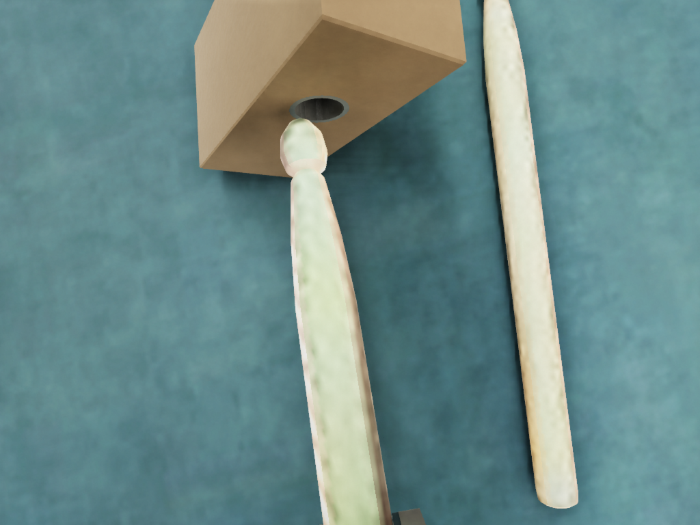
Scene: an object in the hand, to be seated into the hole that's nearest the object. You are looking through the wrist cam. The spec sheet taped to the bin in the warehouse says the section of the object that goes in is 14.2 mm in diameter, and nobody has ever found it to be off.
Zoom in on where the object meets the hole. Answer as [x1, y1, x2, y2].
[170, 90, 400, 320]
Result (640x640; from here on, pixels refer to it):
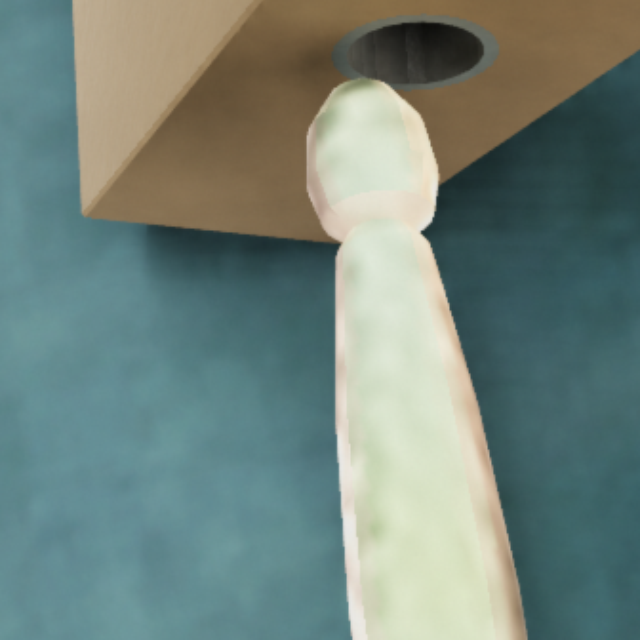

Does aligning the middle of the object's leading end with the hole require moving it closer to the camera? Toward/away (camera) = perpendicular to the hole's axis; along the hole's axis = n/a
No

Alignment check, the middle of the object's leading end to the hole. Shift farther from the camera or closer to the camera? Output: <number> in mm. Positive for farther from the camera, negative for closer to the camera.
3.2

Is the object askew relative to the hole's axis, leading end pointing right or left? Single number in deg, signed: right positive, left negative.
-4

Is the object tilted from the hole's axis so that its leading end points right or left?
Left

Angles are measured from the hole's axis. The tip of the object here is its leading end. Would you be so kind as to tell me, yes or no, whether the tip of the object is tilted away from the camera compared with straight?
Yes

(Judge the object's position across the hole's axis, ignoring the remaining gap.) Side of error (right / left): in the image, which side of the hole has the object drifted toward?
Left
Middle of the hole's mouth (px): [415, 54]
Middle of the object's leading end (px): [358, 84]
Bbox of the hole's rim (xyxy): [346, 21, 484, 84]
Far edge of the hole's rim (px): [416, 84]
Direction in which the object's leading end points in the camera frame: [-0.16, -0.95, 0.27]
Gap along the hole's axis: 4.5 mm
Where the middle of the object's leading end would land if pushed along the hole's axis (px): [356, 44]
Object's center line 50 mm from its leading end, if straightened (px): [390, 549]
